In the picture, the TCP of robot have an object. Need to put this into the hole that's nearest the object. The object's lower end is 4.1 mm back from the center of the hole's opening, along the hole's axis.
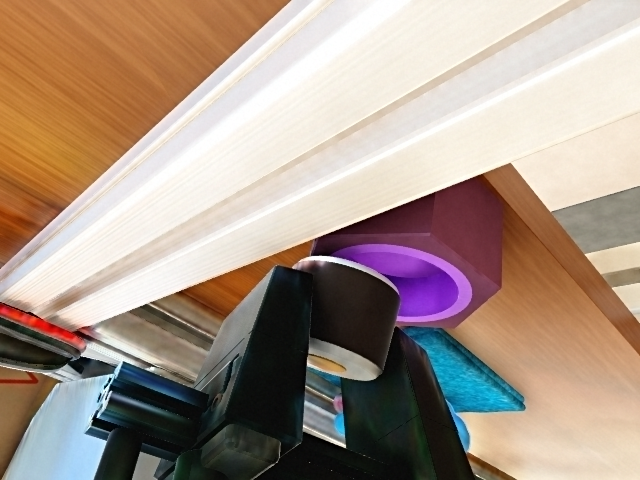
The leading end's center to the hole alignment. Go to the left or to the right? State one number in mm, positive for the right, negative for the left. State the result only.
13.4
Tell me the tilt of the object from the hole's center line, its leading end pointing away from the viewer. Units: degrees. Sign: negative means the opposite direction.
-8.0
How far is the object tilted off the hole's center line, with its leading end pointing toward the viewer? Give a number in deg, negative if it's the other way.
8.0
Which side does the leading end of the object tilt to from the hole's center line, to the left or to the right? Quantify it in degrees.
right, 5.3°
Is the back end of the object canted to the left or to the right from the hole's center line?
left
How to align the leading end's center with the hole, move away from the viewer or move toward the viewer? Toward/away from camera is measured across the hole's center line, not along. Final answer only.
away
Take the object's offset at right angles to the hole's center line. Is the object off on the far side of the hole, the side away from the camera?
No
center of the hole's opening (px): (392, 287)
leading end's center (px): (347, 279)
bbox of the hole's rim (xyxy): [331, 251, 458, 316]
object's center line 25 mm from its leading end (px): (321, 363)
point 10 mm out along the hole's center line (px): (388, 317)
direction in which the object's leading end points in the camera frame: [0.31, -0.86, 0.40]
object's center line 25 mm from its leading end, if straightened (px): (329, 362)
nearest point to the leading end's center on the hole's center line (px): (391, 299)
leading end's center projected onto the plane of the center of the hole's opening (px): (350, 267)
